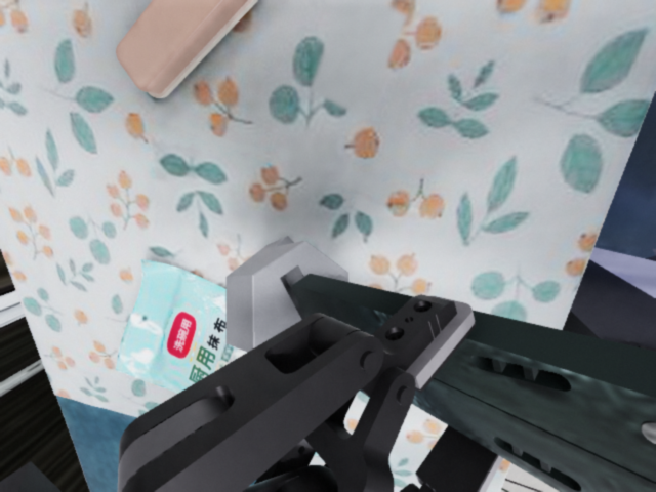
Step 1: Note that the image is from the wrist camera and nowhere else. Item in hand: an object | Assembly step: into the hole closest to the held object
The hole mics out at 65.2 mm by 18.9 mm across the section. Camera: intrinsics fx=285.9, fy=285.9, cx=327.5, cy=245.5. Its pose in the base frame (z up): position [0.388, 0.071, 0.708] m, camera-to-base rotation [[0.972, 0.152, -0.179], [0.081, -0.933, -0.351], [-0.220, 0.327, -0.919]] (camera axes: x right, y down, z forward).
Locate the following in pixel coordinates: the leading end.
(313, 311)

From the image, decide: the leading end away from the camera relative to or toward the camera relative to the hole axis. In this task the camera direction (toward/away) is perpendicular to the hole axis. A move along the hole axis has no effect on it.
Away

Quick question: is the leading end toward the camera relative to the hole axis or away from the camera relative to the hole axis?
Away

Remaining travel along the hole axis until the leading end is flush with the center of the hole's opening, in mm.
4.4 mm

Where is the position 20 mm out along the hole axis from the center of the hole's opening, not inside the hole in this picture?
(324, 309)

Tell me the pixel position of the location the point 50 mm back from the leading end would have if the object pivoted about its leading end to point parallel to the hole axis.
(361, 316)

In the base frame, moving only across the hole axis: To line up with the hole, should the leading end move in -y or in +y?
+y

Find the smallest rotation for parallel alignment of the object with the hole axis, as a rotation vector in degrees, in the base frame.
[-6, 5, 5]

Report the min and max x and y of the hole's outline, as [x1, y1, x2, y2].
[279, 264, 333, 349]

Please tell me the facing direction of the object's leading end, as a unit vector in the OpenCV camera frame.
[-0.59, -0.04, 0.81]

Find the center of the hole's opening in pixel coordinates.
(308, 307)

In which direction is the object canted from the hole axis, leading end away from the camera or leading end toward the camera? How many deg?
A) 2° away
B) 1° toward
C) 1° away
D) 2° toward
A

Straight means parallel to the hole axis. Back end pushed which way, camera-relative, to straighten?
Away from the camera.

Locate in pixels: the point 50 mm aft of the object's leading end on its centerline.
(357, 330)

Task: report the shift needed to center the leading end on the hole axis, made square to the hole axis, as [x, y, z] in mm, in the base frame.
[-1.6, 3.0, -0.2]

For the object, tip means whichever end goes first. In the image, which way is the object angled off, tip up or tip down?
Tip up

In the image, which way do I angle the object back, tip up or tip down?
Tip down

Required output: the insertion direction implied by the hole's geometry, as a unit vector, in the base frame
[-0.74, -0.42, -0.52]

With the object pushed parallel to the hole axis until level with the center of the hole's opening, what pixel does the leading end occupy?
(309, 311)
